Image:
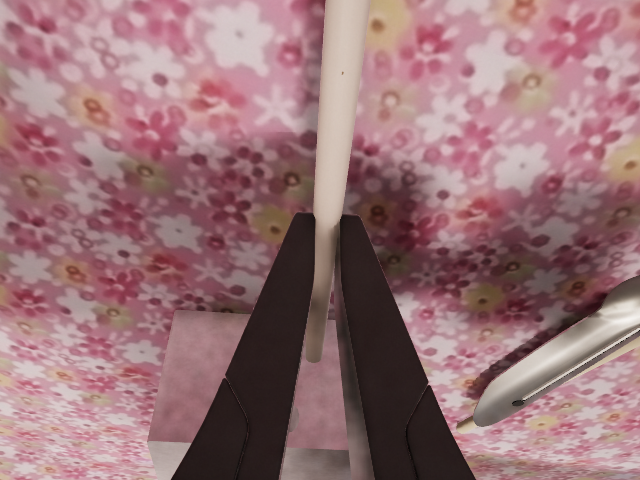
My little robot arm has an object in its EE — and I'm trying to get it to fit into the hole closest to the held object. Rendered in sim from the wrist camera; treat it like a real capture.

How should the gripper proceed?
Swing the object's tail end 3° to the right, pivoting on its leading end. Shift the object 5 mm to the left and 8 mm nearer to the camera. Then push it straight in.
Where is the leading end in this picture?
(313, 356)
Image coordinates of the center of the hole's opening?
(283, 417)
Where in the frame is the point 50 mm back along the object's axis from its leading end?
(326, 225)
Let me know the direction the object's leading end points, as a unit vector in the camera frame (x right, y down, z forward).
[-0.06, 0.67, 0.74]
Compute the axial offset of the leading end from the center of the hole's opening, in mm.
22 mm
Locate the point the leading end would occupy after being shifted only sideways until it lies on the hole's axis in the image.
(288, 379)
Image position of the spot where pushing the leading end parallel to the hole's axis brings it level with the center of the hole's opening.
(305, 395)
